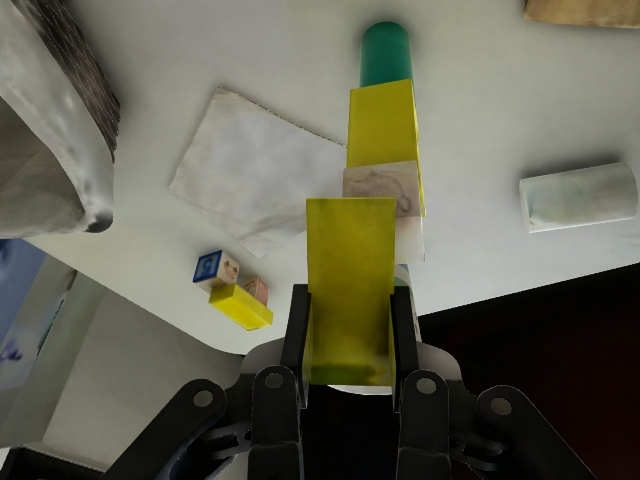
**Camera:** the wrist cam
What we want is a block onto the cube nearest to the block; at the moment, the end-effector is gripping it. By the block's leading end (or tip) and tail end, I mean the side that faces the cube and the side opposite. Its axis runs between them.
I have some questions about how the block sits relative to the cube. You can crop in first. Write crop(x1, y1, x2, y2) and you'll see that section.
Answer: crop(250, 190, 470, 410)
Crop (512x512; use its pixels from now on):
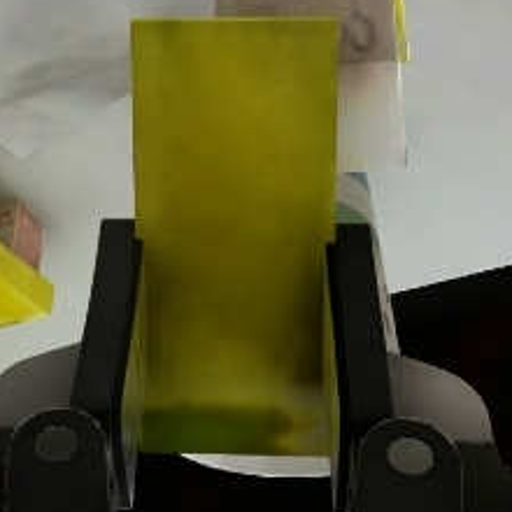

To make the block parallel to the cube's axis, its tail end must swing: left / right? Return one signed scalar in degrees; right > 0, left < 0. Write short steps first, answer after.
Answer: Leading end at (236, 179)
20 mm back along its center line: (233, 272)
If it were straight, that would be at (232, 292)
The difference has a component of 2.4 px right
At about 6.94 px/mm, that's 2.4 / 6.94 = 0.3 mm
Its tail end leans asin(0.3 / 20) = 1° that way, so its leading end points left
Final answer: -1

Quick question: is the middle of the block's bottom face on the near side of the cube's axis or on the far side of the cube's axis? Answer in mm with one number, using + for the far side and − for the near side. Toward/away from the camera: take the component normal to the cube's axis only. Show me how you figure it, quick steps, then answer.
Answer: Leading end at (236, 179), cube at (313, 125)
Gap along the axis ≈ 9.8 mm
Pushed straight on, it lands at (237, 130)
Its miss has a component of 5.5 px to the far side
Scale that way ≈ 3.78 px/mm
Offset = 5.5 / 3.78 = 1.5 mm
Final answer: 1.5

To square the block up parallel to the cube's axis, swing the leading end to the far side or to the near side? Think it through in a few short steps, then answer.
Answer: Leading end at (236, 179)
20 mm back along its center line: (233, 272)
If it were straight, that would be at (232, 292)
The difference has a component of 17.0 px to the near side
At about 3.47 px/mm, that's 17.0 / 3.47 = 4.9 mm
Its tail end leans asin(4.9 / 20) = 14° that way, so its leading end points to the far side
Final answer: Near side

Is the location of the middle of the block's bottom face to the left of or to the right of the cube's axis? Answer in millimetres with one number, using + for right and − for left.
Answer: -12.1

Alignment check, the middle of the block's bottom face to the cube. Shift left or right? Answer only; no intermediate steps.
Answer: Right

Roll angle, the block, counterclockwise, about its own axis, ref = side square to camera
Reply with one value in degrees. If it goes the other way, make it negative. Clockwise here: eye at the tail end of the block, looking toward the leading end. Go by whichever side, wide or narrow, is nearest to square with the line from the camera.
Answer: 2

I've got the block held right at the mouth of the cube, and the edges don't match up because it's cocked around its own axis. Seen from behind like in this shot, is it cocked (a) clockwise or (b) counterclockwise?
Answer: a

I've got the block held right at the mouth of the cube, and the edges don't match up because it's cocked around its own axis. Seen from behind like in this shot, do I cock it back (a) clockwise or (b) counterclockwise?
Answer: b
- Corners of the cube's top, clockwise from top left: (206, 76), (399, 58), (410, 170), (239, 182)
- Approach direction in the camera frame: [0.07, -0.79, 0.61]
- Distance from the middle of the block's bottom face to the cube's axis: 12.2 mm
